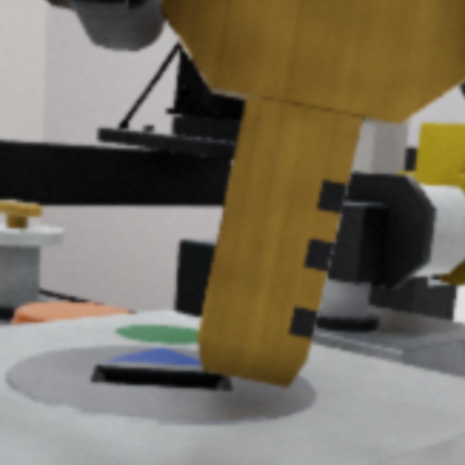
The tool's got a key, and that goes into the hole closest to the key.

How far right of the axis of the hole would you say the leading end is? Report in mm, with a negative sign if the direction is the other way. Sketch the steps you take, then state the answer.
Leading end at [245, 378], hole at [161, 377]
Gap along the axis ≈ 1.6 mm
Pushed straight in, it lands at [243, 395]
Its miss has a component of 82.6 px right
Scale that way ≈ 10.62 px/mm
Offset = 82.6 / 10.62 = 7.8 mm
=> 7.8
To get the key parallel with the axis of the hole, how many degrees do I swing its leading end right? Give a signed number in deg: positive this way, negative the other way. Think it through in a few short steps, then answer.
Leading end at [245, 378]
30 mm back along its center line: [319, 35]
If it were straight, that would be at [275, 28]
The difference has a component of 45.4 px right
At about 12.0 px/mm, that's 45.4 / 12.0 = 3.8 mm
Its rear end leans asin(3.8 / 30) = 7° that way, so its leading end points left
=> 7
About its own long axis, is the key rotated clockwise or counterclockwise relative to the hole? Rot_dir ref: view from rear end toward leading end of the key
clockwise
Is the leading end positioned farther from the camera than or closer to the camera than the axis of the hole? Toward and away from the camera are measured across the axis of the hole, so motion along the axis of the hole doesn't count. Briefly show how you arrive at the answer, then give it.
Leading end at [245, 378], hole at [161, 377]
Gap along the axis ≈ 1.6 mm
Pushed straight in, it lands at [243, 395]
Its miss has a component of 11.7 px closer to the camera
Scale that way ≈ 2.53 px/mm
Offset = 11.7 / 2.53 = 4.6 mm
=> closer
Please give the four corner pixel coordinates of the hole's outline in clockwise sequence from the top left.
[101, 367], [222, 374], [226, 389], [97, 381]
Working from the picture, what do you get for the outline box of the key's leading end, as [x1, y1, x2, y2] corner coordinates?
[196, 365, 294, 391]
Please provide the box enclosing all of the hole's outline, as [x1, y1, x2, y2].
[97, 367, 226, 389]
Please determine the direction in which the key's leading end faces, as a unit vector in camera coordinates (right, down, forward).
[-0.19, 0.96, 0.23]
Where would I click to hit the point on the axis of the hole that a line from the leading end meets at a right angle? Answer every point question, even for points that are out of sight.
[163, 361]
